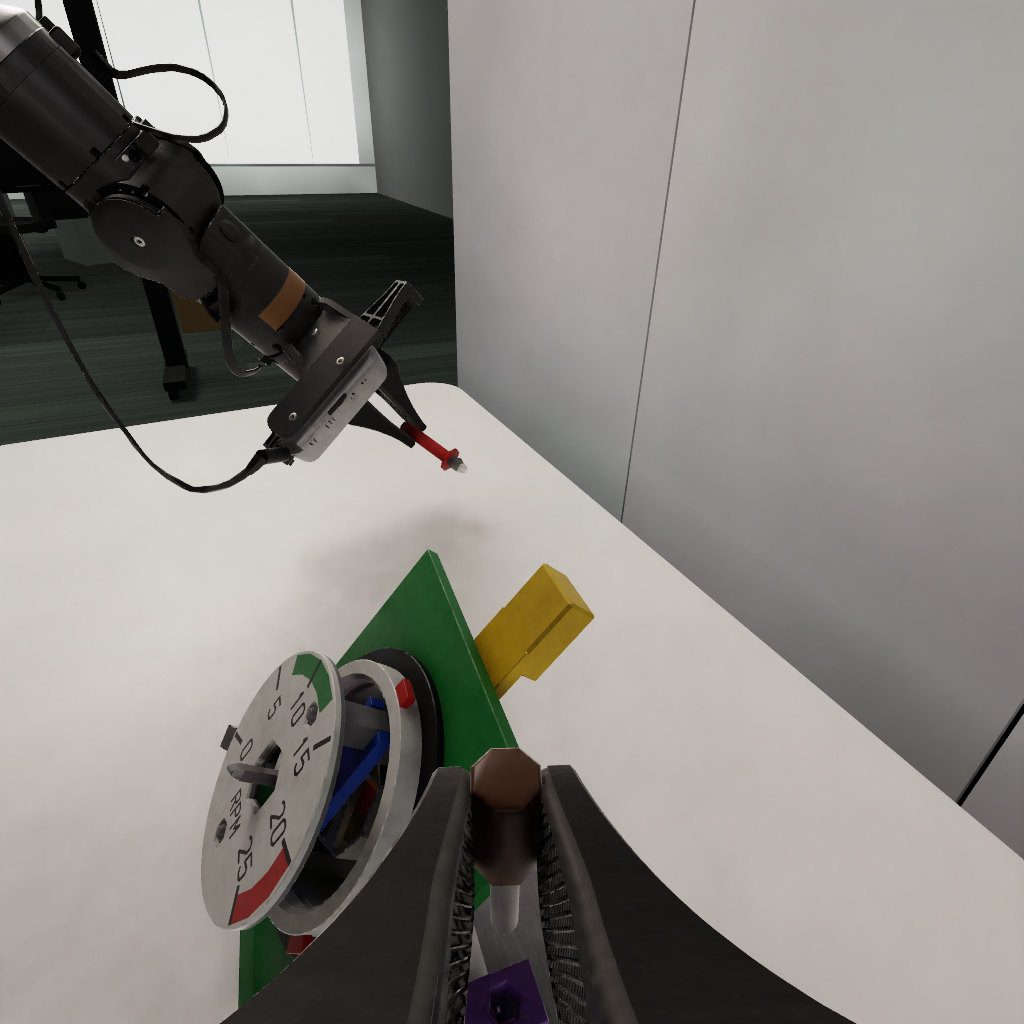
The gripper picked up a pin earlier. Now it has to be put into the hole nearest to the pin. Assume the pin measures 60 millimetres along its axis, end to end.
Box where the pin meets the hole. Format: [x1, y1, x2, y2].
[430, 754, 700, 1024]
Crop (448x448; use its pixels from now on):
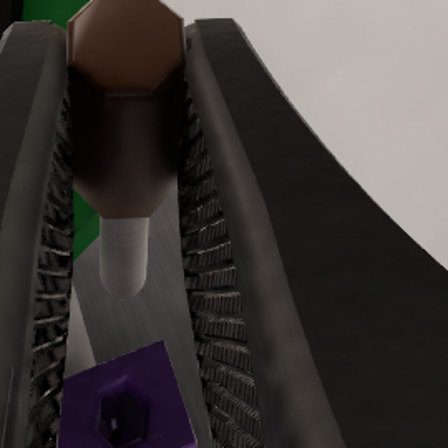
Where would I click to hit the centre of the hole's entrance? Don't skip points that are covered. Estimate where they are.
(119, 413)
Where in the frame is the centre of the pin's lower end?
(123, 292)
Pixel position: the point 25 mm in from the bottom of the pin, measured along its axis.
(124, 203)
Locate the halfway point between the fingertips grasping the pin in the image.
(124, 96)
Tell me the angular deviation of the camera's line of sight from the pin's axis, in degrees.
21
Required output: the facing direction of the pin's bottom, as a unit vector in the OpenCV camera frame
[-0.01, 0.82, 0.58]
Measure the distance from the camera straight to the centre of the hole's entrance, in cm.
19.1 cm
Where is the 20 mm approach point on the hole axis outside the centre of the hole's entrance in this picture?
(120, 349)
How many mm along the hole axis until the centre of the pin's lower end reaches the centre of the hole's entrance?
29.5 mm
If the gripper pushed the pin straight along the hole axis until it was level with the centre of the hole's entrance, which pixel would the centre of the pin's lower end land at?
(121, 390)
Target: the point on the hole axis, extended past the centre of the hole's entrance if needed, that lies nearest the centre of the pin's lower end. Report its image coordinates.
(121, 316)
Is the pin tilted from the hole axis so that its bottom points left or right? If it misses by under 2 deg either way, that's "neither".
neither
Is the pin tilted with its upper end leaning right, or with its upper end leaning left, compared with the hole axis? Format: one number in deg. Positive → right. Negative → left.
0
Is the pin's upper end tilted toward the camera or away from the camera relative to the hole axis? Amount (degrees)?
4 deg toward
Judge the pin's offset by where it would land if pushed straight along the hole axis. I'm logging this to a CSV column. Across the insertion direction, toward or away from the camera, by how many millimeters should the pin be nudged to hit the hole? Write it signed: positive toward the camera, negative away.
2.8
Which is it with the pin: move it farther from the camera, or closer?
Move it closer to the camera, 2.8 mm.
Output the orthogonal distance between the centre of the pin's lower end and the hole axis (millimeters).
2.9
